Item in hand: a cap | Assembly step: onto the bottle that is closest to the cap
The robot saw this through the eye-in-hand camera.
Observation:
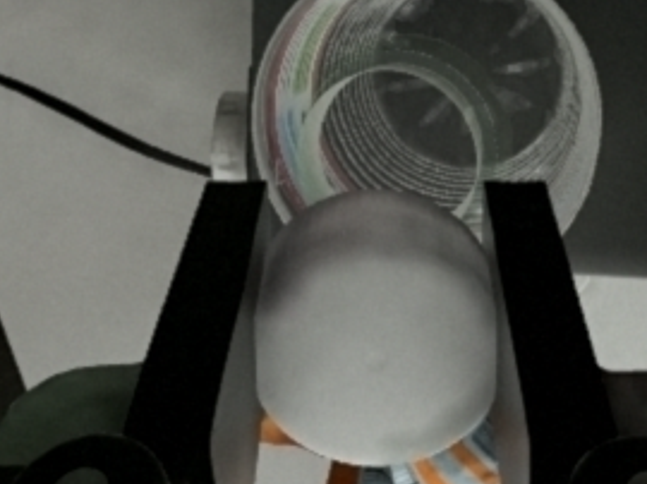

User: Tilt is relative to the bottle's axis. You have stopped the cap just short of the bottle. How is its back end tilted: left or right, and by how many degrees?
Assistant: Right, 9°
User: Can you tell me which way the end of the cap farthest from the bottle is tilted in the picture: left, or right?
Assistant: Right
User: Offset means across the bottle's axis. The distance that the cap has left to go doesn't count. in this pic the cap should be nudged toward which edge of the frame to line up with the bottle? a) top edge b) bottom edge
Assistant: a
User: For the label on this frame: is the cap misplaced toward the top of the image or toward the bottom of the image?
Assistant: Bottom
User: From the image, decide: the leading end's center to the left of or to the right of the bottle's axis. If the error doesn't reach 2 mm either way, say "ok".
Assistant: ok
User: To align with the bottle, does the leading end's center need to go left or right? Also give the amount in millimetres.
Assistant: 1 mm left
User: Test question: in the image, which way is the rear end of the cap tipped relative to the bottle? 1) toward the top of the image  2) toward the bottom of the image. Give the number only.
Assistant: 2
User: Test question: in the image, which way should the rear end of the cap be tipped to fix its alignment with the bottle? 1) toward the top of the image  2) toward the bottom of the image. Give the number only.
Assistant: 1
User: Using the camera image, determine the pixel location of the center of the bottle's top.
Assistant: (396, 149)
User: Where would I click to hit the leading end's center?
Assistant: (375, 297)
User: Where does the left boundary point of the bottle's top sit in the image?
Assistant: (299, 146)
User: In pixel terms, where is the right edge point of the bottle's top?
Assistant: (496, 152)
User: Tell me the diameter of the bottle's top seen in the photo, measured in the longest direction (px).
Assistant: 202
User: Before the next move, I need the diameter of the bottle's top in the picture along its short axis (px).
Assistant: 190
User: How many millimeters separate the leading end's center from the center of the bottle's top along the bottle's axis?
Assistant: Unclear from nearly end-on: about 16 to 30 mm. A look from the side would help.
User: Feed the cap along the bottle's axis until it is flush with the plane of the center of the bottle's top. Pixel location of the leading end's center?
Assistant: (405, 240)
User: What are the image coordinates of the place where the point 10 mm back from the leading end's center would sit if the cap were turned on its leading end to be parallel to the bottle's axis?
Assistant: (360, 328)
